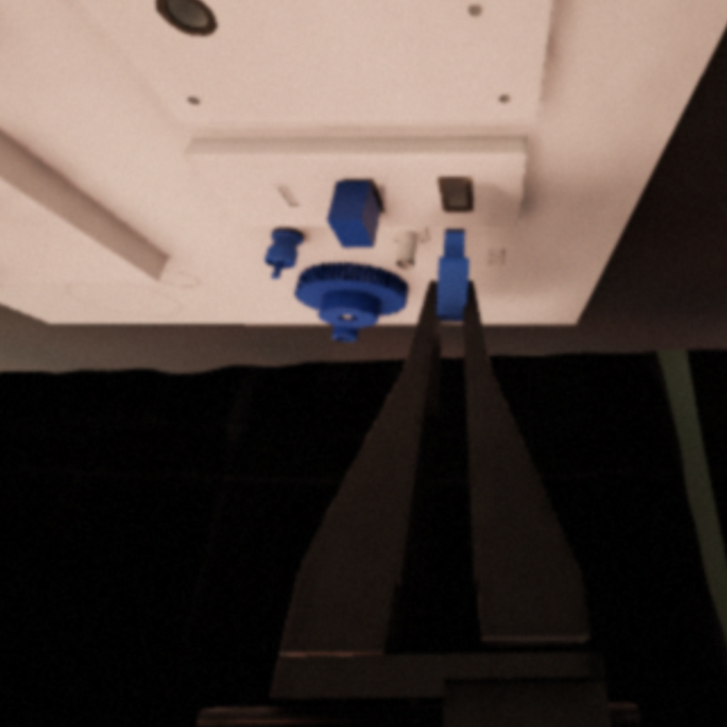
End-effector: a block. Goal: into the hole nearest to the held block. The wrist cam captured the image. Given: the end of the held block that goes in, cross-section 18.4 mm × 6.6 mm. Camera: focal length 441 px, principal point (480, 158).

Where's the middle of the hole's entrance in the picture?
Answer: (456, 195)

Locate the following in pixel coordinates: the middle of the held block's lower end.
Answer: (453, 238)

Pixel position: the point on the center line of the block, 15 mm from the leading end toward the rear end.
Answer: (452, 282)

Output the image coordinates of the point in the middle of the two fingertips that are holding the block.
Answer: (453, 289)

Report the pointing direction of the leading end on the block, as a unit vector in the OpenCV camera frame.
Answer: [0.01, -0.87, 0.49]

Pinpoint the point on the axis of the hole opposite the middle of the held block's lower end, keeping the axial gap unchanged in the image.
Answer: (454, 246)

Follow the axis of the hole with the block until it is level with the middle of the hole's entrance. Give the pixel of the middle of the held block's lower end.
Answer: (456, 186)

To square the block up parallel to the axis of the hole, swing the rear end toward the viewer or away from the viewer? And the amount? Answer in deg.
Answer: 8.1° toward

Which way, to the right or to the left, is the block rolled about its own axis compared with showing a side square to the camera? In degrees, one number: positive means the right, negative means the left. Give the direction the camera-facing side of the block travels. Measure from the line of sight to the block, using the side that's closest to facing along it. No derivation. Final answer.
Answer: 1.8

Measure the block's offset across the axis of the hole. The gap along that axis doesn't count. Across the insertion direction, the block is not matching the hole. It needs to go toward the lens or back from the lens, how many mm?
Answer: Back from the lens, 5.9 mm.

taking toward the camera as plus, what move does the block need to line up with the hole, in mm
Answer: -5.9 mm
